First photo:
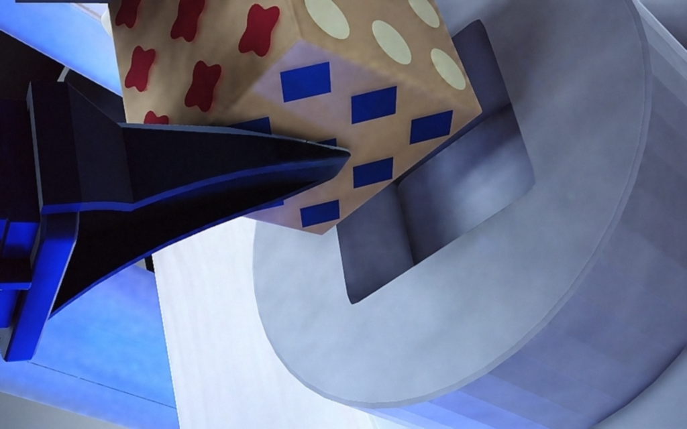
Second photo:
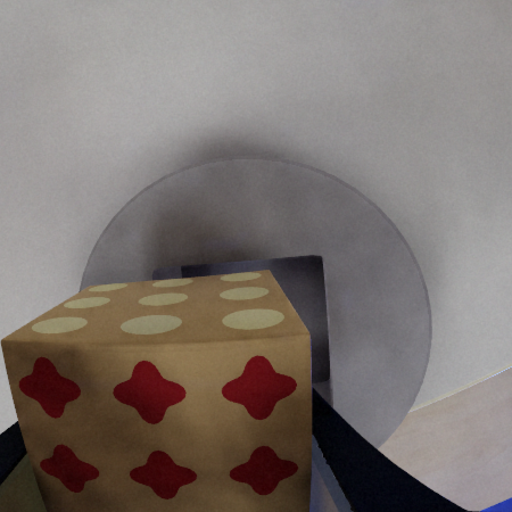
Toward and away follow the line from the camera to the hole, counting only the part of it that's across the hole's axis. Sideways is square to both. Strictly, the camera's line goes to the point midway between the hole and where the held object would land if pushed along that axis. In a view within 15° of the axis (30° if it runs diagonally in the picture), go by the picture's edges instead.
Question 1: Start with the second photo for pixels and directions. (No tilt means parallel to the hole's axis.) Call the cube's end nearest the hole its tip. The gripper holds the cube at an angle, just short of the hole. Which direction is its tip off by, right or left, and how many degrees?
Left, 11.5 degrees
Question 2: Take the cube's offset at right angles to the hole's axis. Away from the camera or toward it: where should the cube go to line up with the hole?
Toward it
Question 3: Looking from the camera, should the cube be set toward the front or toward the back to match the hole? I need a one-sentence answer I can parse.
It should be set toward the front.
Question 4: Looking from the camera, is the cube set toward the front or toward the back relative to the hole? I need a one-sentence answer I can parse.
It is set toward the back.
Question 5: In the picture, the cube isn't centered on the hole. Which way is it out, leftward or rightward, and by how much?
Leftward, 12.2 mm
